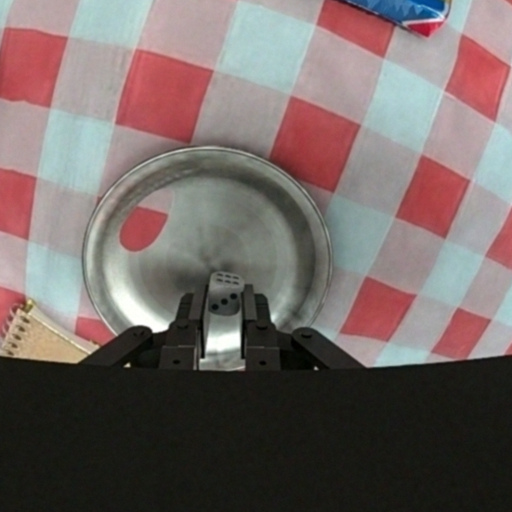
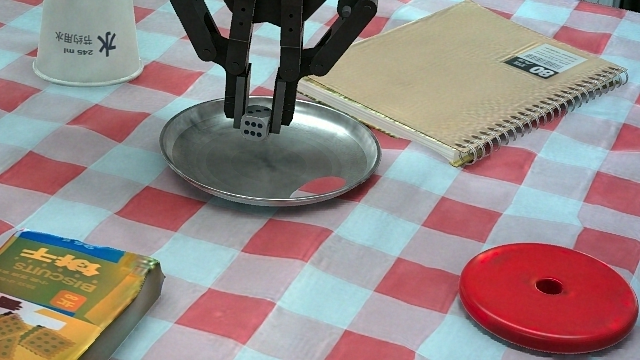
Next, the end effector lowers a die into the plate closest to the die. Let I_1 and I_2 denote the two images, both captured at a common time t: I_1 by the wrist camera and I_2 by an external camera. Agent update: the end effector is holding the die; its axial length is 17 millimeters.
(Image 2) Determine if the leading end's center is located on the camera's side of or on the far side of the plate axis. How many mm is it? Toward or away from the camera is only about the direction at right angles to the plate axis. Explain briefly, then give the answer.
Image 2: leading end at (256, 135), plate at (270, 145)
Image 1: leading end at (224, 286), plate at (206, 273)
Let g be the gap along the axis, d the offset away from image 2's camera, and s the offset to the right in image 2
s ≈ -9.5 mm
In image 2 it looks 5.9 mm out along the axis: 0.89 g + 0.46 d = 5.9
In image 1 it looks 6.1 mm out along the axis: 0.43 g + 0.89 d + 0.16 s = 6.1
Solving: g = 2.9 mm, d = 7.1 mm
Answer: far side, 7.1 mm

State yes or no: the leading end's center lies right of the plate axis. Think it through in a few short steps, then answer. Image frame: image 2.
Leading end at (256, 135), plate at (270, 145)
Gap along the axis ≈ 2.9 mm
Pushed straight in, it lands at (255, 139)
Its miss has a component of 15.2 px left
Scale that way ≈ 1.6 px/mm
Offset = 15.2 / 1.6 = 9.5 mm
Answer: no

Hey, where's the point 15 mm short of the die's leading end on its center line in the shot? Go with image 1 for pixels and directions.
(224, 299)

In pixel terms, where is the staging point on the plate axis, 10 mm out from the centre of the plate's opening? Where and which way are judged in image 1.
(205, 281)

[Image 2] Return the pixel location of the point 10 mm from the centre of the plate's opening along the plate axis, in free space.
(271, 131)

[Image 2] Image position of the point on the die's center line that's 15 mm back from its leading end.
(258, 113)

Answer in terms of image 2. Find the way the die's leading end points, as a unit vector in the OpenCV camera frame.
[-0.11, 0.87, 0.49]

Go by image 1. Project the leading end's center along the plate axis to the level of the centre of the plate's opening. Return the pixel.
(224, 283)

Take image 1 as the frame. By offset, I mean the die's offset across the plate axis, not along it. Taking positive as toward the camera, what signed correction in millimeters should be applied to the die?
+6.0 mm

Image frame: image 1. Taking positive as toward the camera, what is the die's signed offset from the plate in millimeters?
-6.0 mm

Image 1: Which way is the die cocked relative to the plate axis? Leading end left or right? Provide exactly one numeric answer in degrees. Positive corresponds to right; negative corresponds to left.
1
